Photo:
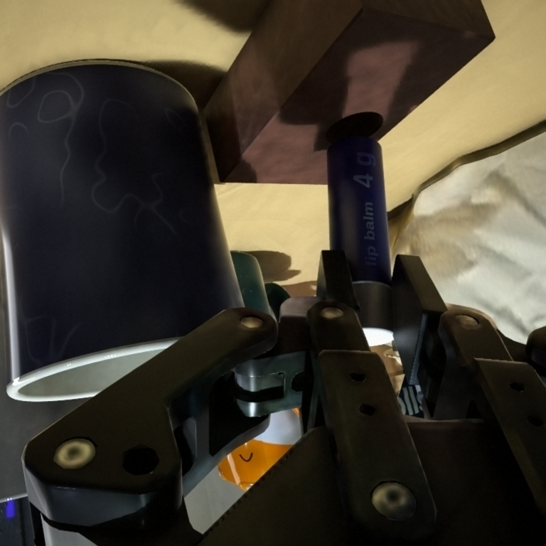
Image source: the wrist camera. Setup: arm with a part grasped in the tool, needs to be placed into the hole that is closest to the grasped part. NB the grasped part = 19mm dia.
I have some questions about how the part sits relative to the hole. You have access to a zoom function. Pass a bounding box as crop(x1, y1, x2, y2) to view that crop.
crop(200, 20, 520, 340)
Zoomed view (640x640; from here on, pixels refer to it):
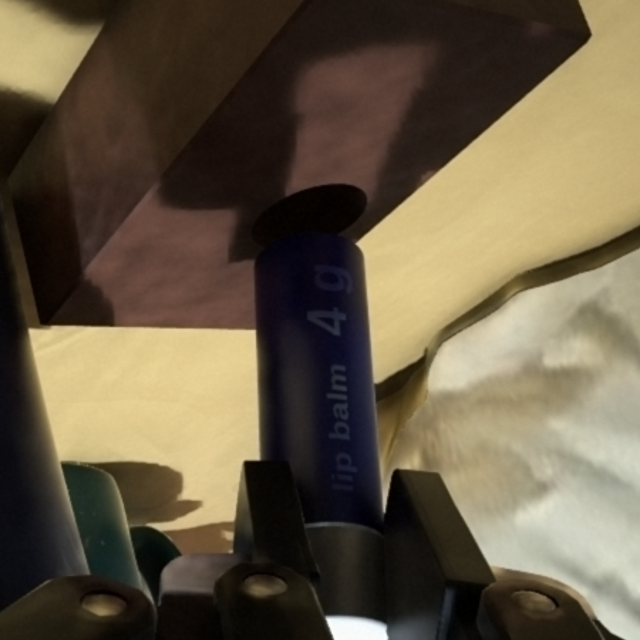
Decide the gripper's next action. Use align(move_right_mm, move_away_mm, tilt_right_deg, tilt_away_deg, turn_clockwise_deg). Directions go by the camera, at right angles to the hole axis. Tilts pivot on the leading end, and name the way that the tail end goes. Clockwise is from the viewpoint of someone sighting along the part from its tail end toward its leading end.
align(2.3, -6.1, 11, 11, 0)
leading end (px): (308,263)
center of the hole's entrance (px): (309,218)
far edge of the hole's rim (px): (316,243)
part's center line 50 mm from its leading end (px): (322,532)
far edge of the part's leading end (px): (316,293)
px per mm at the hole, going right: 6.1
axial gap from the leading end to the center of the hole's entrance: 5.0 mm
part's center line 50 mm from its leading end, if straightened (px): (391,536)
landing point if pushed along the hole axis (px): (301,238)
